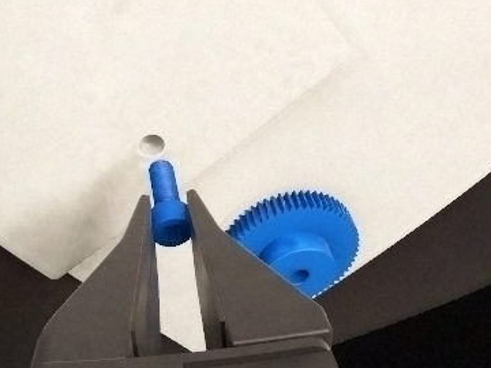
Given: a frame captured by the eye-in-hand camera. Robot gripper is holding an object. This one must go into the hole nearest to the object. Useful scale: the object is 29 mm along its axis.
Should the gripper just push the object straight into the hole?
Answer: No. Tilt the object's rear end 5° to the near side, pivoting on its leading end. Move the object 1.8 mm left and 3.3 mm to the far side. Then push it straight in.
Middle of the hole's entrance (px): [151, 145]
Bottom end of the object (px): [161, 168]
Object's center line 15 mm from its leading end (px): [167, 201]
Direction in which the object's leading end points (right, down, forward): [-0.07, -0.59, 0.81]
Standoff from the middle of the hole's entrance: 18.6 mm
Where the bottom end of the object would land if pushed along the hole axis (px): [155, 137]
